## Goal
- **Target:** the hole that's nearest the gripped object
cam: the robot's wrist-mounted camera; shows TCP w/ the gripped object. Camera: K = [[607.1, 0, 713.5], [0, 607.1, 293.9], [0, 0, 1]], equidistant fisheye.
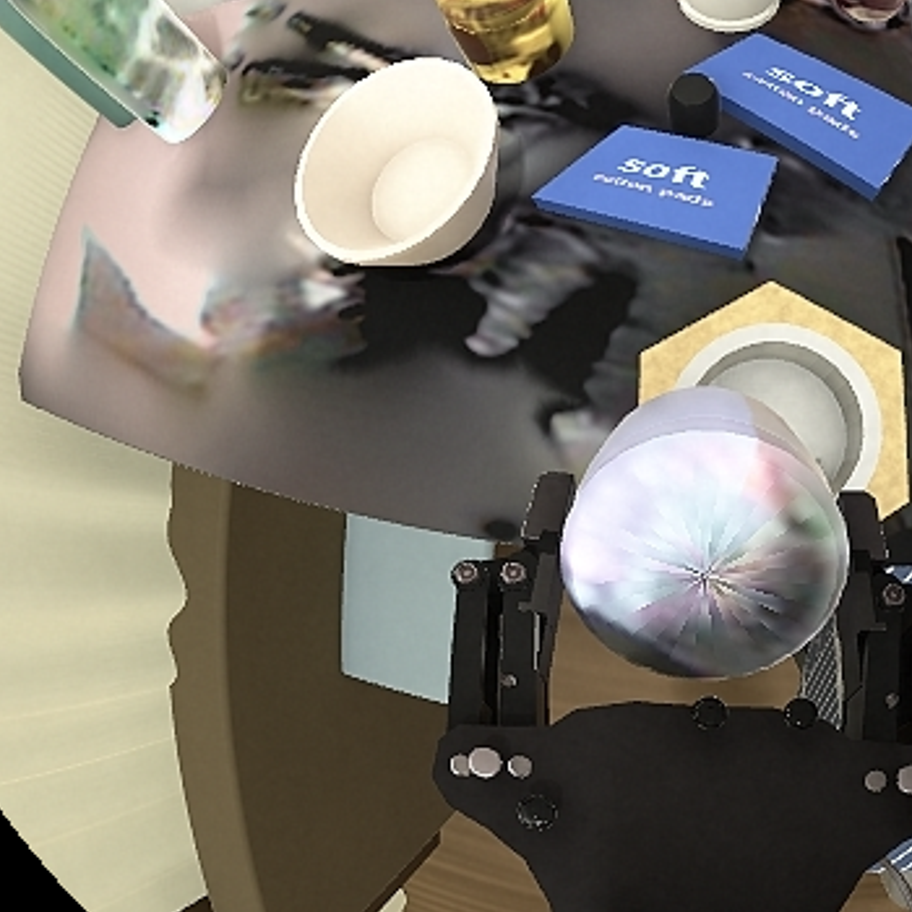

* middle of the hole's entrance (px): [775, 429]
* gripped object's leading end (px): [703, 491]
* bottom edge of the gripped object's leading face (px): [702, 584]
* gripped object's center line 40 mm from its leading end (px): [704, 554]
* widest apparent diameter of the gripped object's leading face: 215 px
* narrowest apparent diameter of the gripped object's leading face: 197 px
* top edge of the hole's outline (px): [773, 341]
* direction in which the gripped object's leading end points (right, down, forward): [-0.02, -0.03, 1.00]
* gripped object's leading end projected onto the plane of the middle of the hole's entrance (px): [705, 490]
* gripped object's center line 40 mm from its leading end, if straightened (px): [699, 492]
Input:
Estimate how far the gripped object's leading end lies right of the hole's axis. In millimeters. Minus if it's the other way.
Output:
-23.7
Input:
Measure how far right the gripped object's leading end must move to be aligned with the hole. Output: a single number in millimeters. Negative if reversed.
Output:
23.7
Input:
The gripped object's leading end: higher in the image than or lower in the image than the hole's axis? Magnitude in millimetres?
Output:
lower, 20.9 mm
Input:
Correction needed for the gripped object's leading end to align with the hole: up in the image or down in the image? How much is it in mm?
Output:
up, 20.9 mm
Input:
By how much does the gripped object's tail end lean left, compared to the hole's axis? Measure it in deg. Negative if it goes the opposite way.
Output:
-2
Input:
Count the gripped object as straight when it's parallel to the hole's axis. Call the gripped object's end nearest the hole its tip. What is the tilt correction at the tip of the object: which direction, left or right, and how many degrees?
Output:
Right, 2°
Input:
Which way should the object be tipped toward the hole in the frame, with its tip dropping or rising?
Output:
dropping
